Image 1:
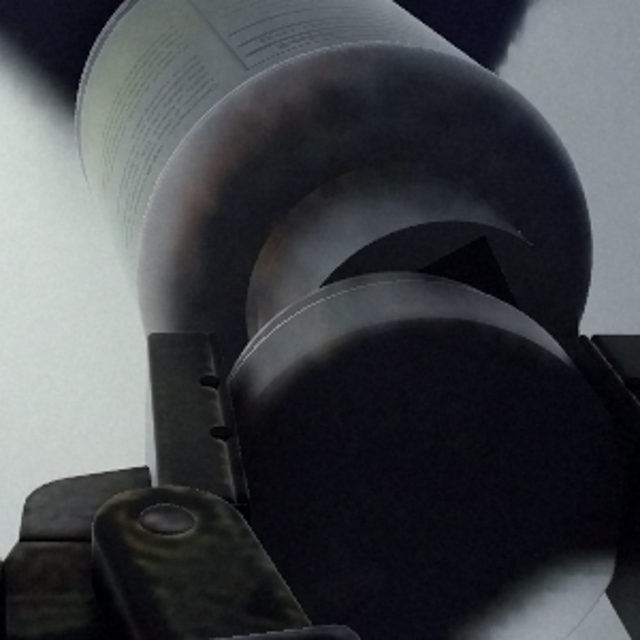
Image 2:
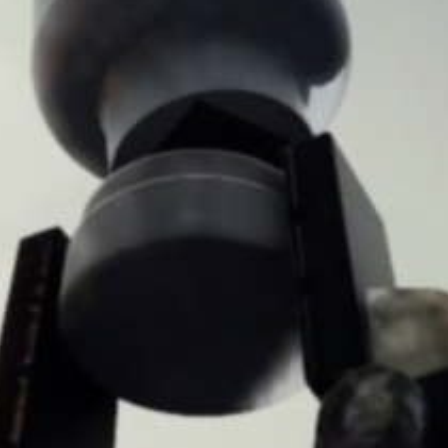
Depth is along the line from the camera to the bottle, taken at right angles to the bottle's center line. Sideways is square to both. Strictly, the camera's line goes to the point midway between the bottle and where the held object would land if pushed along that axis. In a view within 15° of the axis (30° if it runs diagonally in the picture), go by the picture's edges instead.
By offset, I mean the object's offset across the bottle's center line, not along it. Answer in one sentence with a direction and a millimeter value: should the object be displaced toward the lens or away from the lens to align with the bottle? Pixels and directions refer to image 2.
It should be displaced 7.4 mm toward the lens.

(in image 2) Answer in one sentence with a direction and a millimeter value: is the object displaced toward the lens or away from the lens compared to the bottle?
It is displaced 7.4 mm away from the lens.

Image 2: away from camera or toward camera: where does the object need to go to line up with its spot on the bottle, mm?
toward camera, 7.4 mm

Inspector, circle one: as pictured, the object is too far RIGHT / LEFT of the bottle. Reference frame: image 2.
Left

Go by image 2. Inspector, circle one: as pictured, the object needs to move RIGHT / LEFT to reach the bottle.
Right

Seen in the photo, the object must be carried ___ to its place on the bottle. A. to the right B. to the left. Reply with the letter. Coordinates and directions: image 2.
A

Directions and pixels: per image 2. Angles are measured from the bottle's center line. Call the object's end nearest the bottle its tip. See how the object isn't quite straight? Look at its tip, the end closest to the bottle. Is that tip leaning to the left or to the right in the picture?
Right

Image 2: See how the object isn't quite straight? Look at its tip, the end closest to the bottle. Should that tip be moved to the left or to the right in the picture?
Left
